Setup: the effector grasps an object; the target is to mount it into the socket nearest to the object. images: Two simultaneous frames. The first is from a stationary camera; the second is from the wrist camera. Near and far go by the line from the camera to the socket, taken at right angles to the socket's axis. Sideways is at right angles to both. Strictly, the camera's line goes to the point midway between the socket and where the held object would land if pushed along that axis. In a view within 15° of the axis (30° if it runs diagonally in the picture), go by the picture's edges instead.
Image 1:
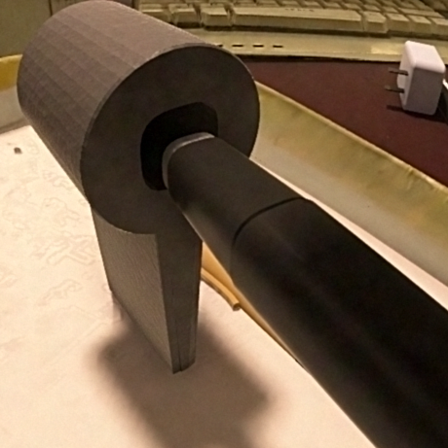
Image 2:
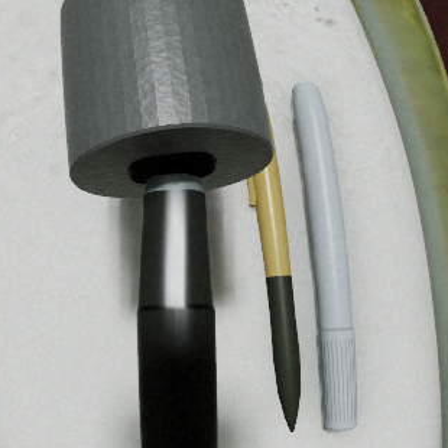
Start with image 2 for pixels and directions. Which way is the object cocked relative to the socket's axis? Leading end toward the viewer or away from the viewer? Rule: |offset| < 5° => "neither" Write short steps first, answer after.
If it were straight, the object would be seen about 72° from end-on
It's seen about 70° from end-on
Its back end leans 72 - 70 = 2° toward the viewer, so its leading end points away from the viewer
So: neither
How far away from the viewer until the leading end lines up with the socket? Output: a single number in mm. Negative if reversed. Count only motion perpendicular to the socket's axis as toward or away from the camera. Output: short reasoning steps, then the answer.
Image 2: leading end at (174, 182), socket at (172, 169)
Image 1: leading end at (188, 160), socket at (181, 147)
Let g be the gap along the axis, d the offset away from image 2's camera, and s the offset to the right in image 2
s ≈ 0.0 mm
In image 2 it looks 2.7 mm out along the axis: 0.94 g + 0.34 d = 2.7
In image 1 it looks 1.1 mm across the axis (down is positive): 0.66 d - 0.75 s = 1.1
Solving: g = 2.3 mm, d = 1.7 mm
So: -1.7
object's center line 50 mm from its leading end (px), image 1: (397, 363)
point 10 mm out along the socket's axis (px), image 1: (214, 173)
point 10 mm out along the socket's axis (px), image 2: (178, 217)
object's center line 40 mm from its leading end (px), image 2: (178, 386)
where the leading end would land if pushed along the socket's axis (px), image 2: (172, 171)
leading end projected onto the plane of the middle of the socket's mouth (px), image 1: (181, 154)
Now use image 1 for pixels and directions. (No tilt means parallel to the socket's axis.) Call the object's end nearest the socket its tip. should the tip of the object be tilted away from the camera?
no
